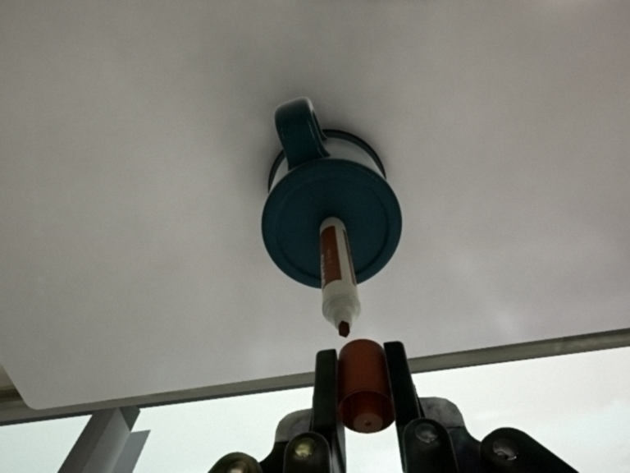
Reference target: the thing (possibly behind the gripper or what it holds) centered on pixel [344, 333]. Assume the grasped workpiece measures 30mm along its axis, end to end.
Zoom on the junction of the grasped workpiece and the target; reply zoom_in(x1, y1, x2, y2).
zoom_in(260, 290, 410, 440)
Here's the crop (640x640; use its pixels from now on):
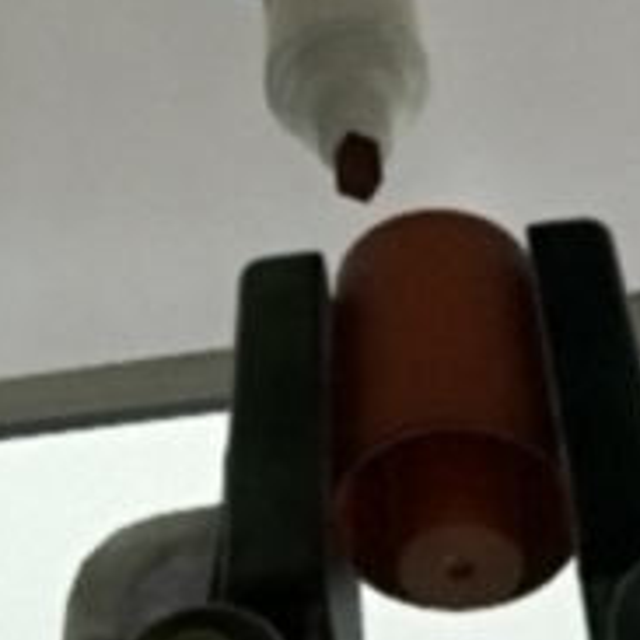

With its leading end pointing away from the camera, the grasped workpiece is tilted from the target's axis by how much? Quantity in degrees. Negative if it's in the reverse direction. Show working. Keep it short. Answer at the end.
Leading end at x=436, y=290
30 mm back along its center line: x=459, y=565
If it were straight, that would be at x=482, y=569
The difference has a component of 6.0 px closer to the camera
At about 9.88 px/mm, that's 6.0 / 9.88 = 0.6 mm
Its back end leans asin(0.6 / 30) = 1° that way, so its leading end points farther from the camera
Answer: 1

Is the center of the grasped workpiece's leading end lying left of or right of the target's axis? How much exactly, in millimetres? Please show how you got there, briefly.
Leading end at x=436, y=290, target at x=360, y=186
Gap along the axis ≈ 15.9 mm
Pushed straight on, it lands at x=418, y=178
Its miss has a component of 58.1 px right
Scale that way ≈ 10.29 px/mm
Offset = 58.1 / 10.29 = 5.6 mm
Answer: 5.6 mm right

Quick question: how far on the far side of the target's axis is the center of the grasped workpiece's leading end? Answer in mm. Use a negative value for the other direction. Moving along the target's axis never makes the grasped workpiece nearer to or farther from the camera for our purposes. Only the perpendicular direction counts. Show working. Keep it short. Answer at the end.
Leading end at x=436, y=290, target at x=360, y=186
Gap along the axis ≈ 15.9 mm
Pushed straight on, it lands at x=418, y=178
Its miss has a component of 0.9 px closer to the camera
Scale that way ≈ 8.36 px/mm
Offset = 0.9 / 8.36 = 0.1 mm
Answer: -0.1

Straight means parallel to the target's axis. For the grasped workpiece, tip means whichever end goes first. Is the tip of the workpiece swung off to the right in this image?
Yes.

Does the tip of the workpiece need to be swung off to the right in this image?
No.
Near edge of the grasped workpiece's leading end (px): x=425, y=206
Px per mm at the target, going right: 10.3
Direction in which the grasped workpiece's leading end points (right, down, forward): [0.05, -0.40, 0.92]
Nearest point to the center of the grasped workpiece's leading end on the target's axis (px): x=373, y=298
